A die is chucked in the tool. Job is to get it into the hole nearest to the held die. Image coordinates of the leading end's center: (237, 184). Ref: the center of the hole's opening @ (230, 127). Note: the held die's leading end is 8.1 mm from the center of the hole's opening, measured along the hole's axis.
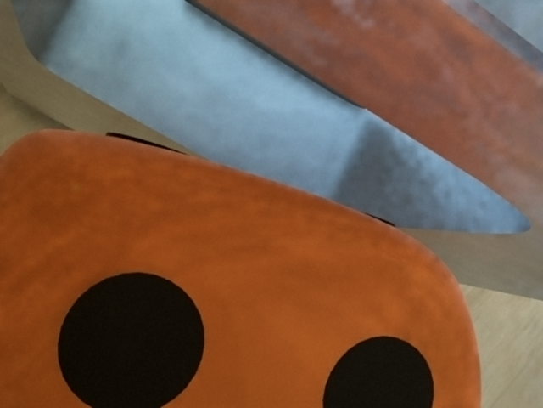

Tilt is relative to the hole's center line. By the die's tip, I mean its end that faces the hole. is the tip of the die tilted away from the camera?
no
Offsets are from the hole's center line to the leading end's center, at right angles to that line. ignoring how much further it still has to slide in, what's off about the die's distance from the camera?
it's too far
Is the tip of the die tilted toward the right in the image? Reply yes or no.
no
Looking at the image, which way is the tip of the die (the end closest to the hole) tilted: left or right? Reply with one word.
left
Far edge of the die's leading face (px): (227, 193)
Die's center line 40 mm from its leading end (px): (176, 386)
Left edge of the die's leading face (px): (59, 129)
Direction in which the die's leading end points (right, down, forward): [0.28, -0.96, 0.07]
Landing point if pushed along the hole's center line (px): (255, 147)
